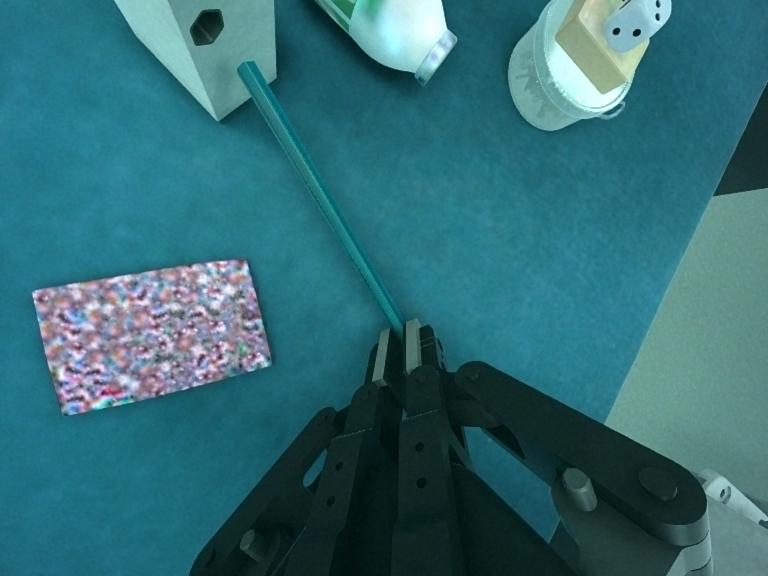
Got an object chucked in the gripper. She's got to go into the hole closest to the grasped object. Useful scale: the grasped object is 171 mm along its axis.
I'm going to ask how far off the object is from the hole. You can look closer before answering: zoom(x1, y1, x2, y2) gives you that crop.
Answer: zoom(140, 0, 330, 190)
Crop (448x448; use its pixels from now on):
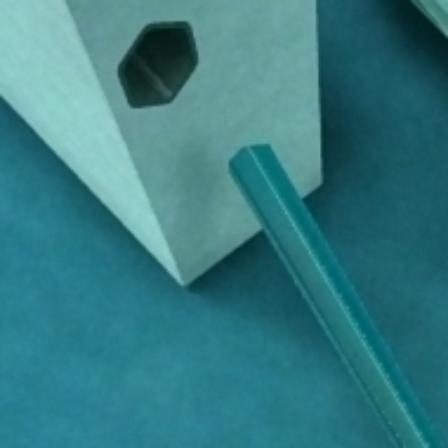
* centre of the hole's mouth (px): [159, 66]
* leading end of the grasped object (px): [247, 155]
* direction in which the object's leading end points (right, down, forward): [-0.46, -0.80, -0.38]
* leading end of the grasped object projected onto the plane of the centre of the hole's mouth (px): [191, 91]

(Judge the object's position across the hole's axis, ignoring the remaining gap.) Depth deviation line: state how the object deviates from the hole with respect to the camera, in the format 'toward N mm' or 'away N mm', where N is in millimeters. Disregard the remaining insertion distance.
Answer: away 8 mm

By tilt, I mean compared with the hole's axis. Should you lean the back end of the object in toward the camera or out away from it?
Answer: toward

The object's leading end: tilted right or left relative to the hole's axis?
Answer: right
